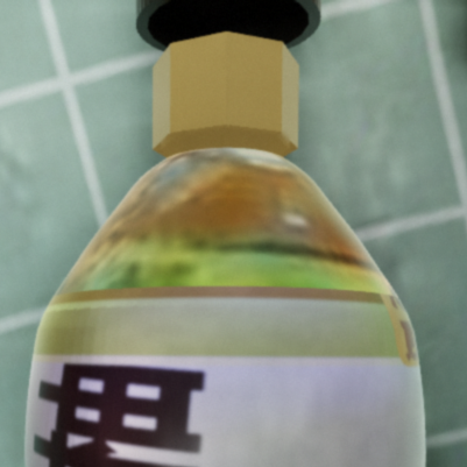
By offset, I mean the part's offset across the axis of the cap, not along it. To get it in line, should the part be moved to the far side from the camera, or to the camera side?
To the camera side, 5 mm.
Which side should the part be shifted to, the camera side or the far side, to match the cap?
The camera side, 5 mm.
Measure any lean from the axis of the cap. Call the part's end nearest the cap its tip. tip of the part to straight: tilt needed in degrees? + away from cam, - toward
-3°
